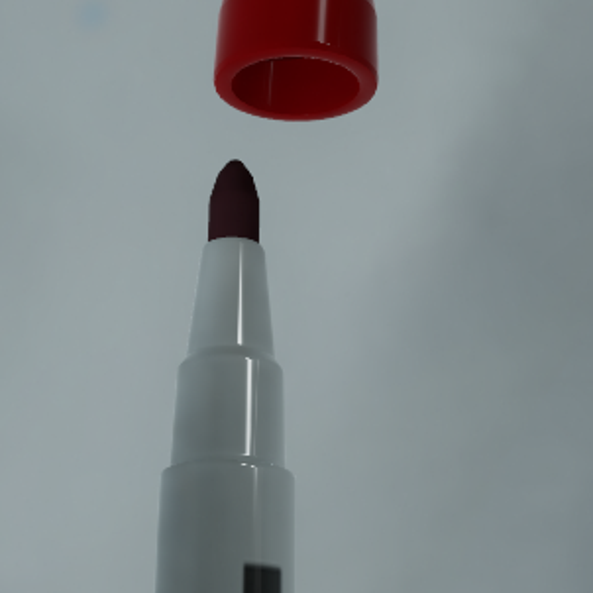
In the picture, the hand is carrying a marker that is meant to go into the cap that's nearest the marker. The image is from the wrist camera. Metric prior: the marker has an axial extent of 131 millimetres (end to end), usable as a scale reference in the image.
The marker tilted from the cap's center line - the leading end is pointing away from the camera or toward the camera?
Away
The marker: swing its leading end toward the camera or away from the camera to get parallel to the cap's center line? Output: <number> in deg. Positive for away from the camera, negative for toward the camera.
-6
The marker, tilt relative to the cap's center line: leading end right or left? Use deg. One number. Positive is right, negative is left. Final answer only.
-1
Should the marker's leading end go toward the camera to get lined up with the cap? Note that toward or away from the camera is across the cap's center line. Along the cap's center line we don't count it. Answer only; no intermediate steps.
Yes
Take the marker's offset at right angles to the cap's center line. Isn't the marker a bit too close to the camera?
No
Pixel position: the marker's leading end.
(235, 161)
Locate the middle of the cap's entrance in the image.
(295, 88)
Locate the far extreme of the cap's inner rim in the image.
(292, 115)
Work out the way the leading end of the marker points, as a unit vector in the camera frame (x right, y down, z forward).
[0.02, -0.96, 0.28]
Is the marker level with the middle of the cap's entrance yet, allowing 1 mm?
No
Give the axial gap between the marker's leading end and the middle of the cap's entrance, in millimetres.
3.5
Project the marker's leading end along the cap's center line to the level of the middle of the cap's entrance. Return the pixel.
(236, 125)
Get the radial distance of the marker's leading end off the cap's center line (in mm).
9.4
